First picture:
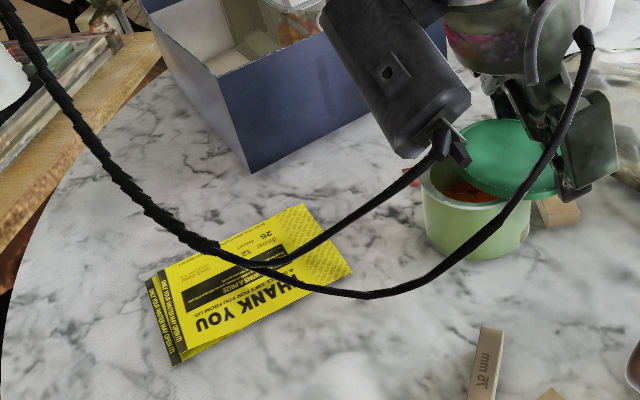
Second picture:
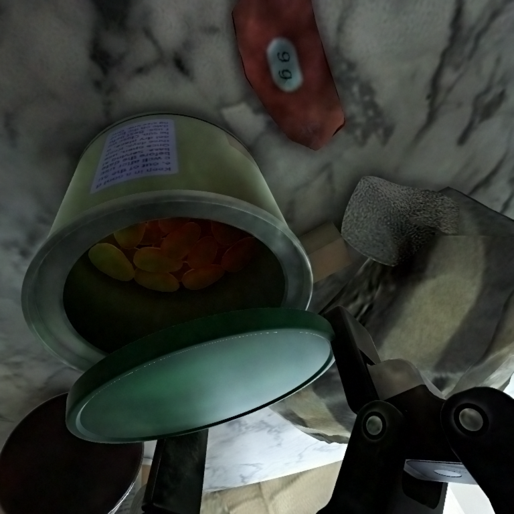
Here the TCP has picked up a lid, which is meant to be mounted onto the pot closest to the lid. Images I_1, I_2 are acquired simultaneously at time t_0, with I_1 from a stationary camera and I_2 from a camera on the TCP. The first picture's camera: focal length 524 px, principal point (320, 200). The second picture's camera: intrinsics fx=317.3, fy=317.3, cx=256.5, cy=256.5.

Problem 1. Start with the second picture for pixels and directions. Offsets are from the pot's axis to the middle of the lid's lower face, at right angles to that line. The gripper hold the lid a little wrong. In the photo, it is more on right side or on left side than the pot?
Right side

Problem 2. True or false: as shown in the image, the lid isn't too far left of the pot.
True

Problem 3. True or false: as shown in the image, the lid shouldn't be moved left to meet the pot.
False

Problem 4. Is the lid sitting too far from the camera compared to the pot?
Yes

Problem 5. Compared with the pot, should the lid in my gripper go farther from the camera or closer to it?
It should go closer to the camera.

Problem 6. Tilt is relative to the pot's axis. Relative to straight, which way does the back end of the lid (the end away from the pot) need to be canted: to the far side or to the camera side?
Camera side

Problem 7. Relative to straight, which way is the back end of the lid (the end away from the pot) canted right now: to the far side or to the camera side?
Far side

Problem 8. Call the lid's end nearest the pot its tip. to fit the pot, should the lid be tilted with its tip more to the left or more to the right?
right
